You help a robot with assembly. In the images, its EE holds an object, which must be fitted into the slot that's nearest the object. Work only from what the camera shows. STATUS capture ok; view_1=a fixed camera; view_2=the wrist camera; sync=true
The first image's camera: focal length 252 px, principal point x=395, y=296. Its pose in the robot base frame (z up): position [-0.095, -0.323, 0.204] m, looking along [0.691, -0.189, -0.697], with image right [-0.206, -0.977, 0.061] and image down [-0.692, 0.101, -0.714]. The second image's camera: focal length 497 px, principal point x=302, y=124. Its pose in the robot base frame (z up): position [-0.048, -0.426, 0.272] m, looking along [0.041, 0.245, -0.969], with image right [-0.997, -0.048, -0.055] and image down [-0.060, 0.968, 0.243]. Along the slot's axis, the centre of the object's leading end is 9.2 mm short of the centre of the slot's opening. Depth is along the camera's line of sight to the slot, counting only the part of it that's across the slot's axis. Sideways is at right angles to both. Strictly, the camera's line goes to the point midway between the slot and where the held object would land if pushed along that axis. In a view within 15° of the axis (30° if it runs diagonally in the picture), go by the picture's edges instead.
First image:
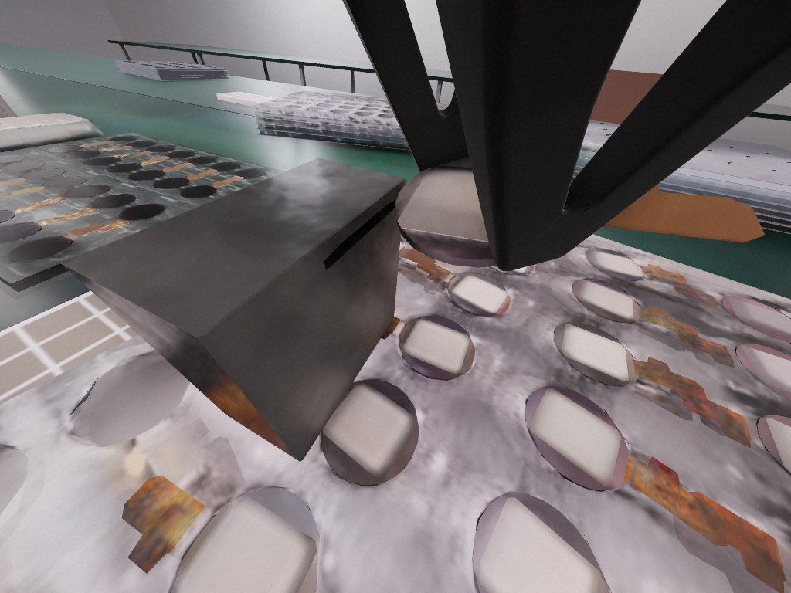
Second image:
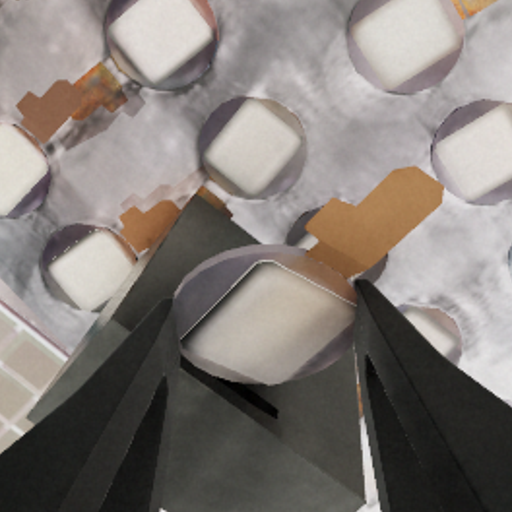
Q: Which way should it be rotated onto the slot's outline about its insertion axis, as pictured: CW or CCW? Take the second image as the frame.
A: CW
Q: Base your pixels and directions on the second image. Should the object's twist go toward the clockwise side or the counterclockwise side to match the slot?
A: clockwise
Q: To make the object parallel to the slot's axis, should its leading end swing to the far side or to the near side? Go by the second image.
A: Near side
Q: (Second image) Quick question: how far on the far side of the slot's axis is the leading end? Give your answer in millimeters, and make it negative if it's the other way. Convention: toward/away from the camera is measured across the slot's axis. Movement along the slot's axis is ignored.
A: -11.8
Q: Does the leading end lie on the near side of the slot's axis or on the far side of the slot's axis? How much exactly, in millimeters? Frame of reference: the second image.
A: Near side, 11.8 mm
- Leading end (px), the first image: x=400, y=195
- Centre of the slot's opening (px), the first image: x=366, y=228
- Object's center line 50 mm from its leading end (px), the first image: x=619, y=208
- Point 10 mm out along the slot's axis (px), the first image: x=395, y=237
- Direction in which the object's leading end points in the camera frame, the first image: [-0.91, -0.20, 0.36]
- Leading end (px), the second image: x=215, y=371
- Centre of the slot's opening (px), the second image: x=214, y=370
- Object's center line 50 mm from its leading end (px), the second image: x=352, y=239
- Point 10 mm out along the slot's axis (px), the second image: x=238, y=346
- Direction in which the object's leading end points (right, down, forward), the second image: [-0.60, 0.71, 0.38]
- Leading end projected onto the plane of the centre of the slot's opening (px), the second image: x=192, y=396
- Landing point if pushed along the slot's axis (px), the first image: x=371, y=188
